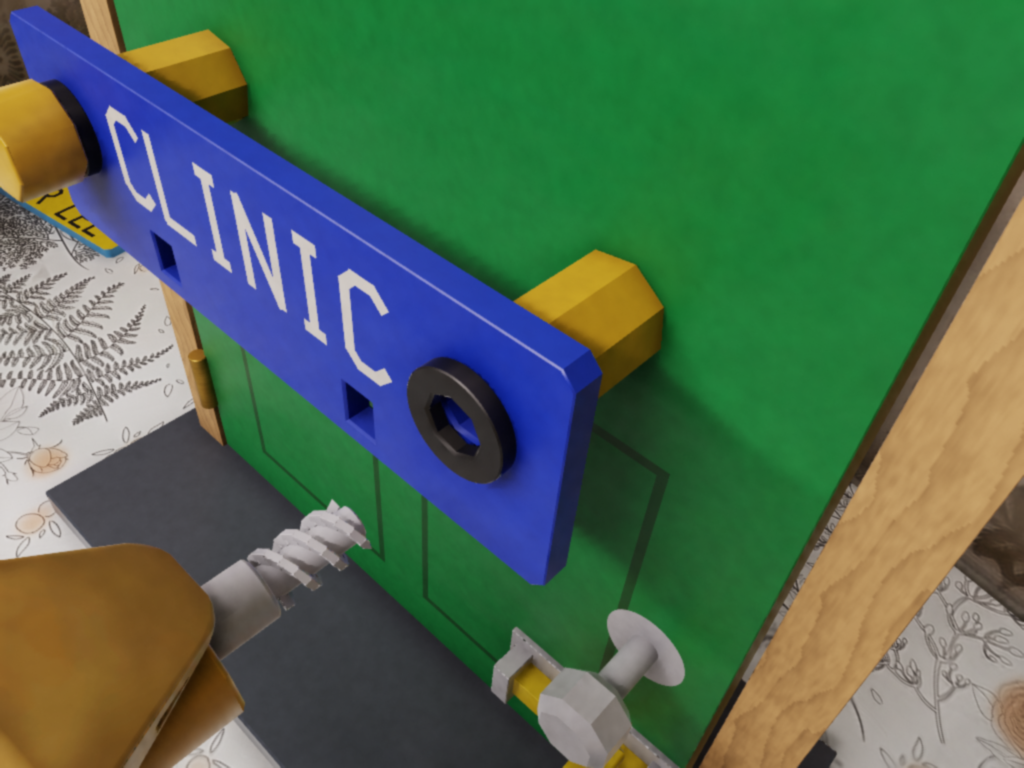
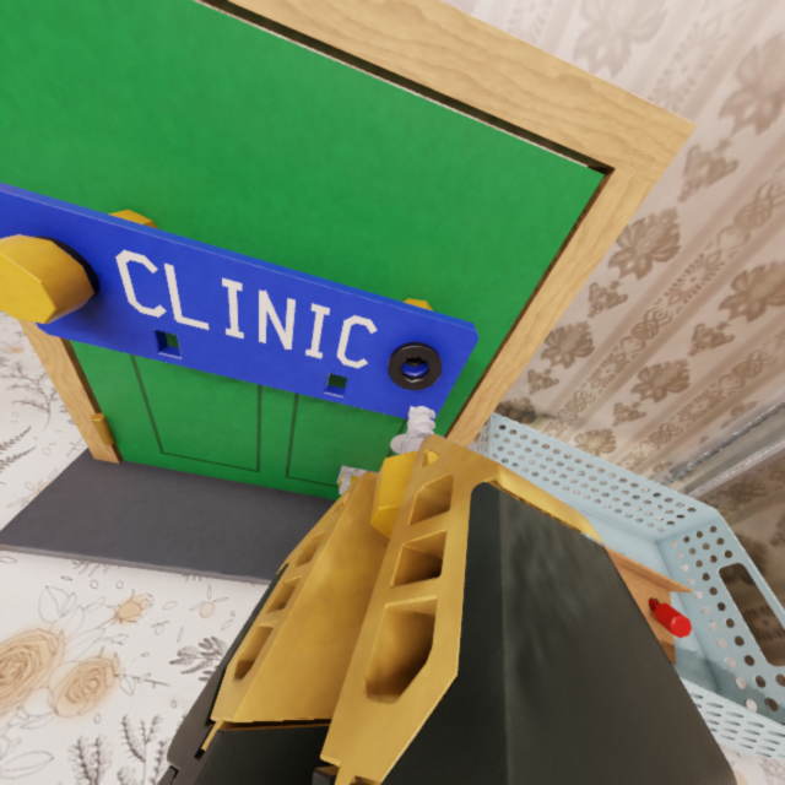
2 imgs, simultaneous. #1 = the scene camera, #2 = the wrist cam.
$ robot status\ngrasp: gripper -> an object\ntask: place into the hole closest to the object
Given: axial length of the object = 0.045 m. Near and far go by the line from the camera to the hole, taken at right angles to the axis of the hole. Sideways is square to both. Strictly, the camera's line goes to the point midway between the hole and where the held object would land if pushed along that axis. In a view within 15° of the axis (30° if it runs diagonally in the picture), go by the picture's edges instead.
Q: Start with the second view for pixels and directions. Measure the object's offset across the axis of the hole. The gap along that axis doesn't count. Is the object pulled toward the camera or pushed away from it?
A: pushed
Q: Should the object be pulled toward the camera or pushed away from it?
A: pulled
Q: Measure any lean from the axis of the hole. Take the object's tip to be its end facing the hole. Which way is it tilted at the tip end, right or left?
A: right
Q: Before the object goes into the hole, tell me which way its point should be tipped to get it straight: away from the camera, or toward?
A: Away
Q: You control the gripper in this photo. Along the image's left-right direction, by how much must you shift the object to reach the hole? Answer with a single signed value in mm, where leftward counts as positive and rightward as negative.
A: +2.1 mm
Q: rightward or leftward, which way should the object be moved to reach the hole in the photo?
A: leftward
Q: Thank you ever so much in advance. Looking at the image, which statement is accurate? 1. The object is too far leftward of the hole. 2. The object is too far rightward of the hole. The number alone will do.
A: 2
